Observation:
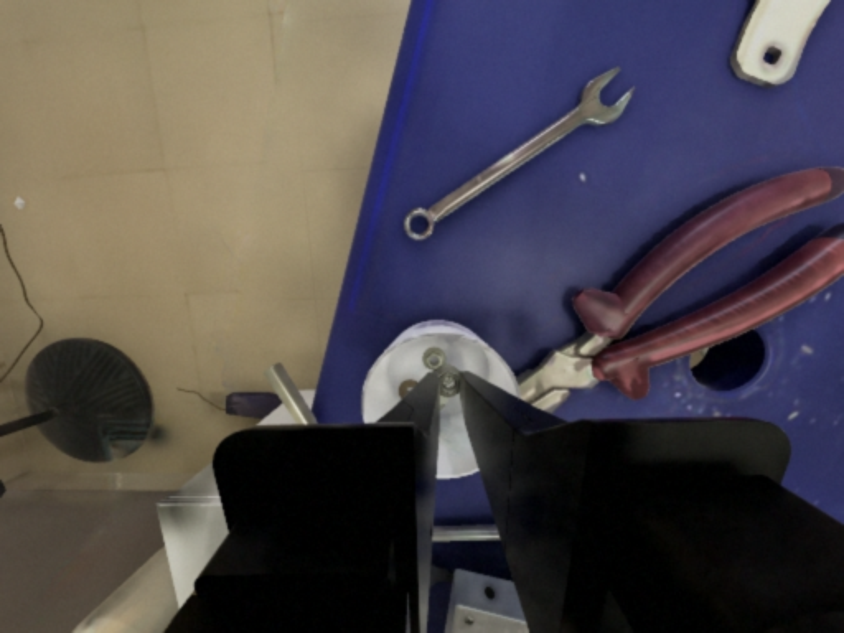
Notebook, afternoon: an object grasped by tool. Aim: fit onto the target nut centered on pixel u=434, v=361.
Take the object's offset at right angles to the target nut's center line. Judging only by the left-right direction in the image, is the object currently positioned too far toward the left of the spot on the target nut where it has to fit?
No
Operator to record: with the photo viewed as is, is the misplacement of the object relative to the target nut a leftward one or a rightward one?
Rightward
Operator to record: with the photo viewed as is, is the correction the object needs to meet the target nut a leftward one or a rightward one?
Leftward
